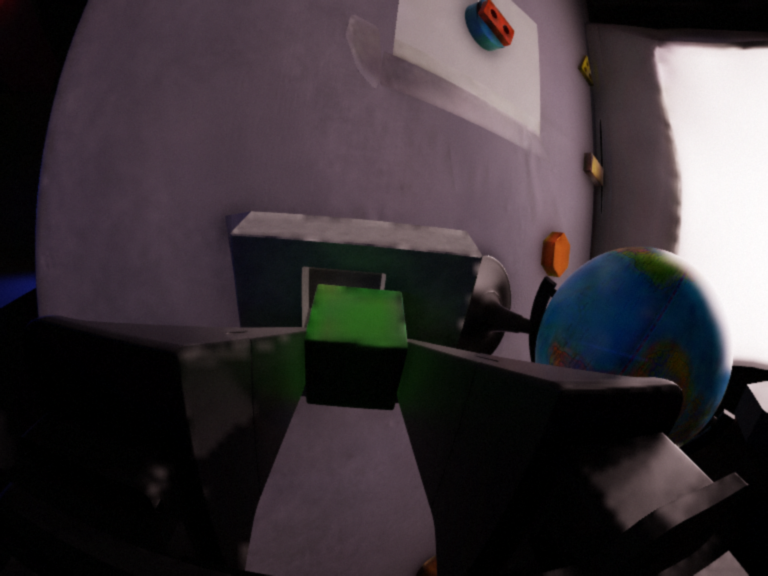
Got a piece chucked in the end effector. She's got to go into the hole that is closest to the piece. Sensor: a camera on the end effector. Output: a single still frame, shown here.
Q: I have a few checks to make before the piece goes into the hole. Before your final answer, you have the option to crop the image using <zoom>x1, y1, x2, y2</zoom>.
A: <zoom>270, 230, 470, 430</zoom>
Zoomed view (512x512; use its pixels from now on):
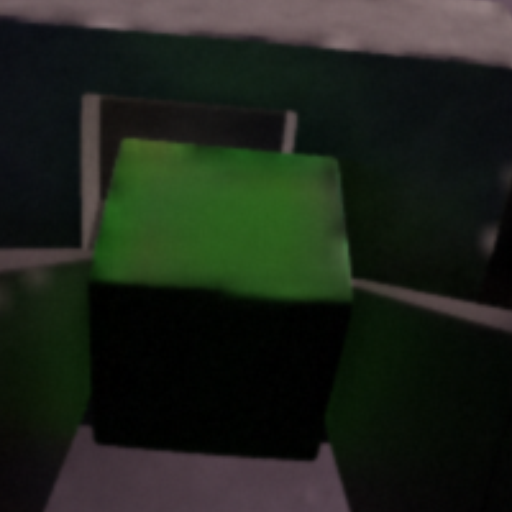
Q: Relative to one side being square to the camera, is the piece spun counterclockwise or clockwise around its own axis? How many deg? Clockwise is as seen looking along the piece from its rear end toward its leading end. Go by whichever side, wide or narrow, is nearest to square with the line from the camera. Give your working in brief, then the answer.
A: Across its leading end, its midline runs from (119, 221) to (323, 239)
Square to the camera, that would run from (119, 223) to (323, 237)
So it's rolled about 1° clockwise
Answer: Clockwise, 1 degree
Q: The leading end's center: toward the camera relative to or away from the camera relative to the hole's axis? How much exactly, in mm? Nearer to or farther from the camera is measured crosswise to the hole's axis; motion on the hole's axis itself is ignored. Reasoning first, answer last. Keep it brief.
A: Leading end at (221, 231), hole at (183, 193)
Gap along the axis ≈ 4.6 mm
Pushed straight in, it lands at (222, 211)
Its miss has a component of 14.4 px away from the camera
Scale that way ≈ 6.1 px/mm
Offset = 14.4 / 6.1 = 2.4 mm
Answer: Away, 2.4 mm
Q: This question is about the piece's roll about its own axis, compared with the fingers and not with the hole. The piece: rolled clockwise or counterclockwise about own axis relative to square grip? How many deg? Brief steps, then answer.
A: Across its leading end, its midline runs from (119, 221) to (323, 239)
Square in the fingers, that would run from (119, 219) to (322, 242)
So it's rolled about 2° counterclockwise
Answer: Counterclockwise, 2 degrees
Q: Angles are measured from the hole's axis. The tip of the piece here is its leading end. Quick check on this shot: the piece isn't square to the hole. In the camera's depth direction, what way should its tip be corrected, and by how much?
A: Away from the camera, 2°
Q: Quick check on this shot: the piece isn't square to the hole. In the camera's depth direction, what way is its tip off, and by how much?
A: Toward the camera, 2°
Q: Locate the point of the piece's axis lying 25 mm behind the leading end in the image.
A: (212, 369)
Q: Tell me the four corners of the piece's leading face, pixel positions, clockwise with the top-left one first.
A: (121, 135), (338, 154), (309, 313), (119, 297)
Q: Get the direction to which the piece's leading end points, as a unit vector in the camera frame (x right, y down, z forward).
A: [-0.02, -0.54, 0.84]
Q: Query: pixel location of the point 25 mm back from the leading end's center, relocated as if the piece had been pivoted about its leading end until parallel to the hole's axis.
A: (214, 363)
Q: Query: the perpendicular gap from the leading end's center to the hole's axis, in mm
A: 6.0 mm
